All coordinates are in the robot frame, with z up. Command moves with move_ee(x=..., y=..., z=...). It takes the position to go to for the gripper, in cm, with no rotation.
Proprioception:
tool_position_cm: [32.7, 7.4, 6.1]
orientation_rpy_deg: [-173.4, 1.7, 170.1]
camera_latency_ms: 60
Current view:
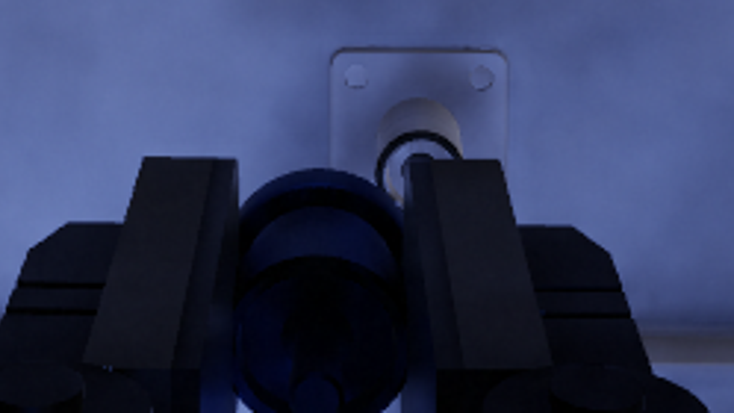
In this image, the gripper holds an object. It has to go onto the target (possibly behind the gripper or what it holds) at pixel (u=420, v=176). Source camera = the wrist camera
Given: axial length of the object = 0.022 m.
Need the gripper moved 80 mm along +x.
move_ee(x=40.7, y=7.4, z=6.1)
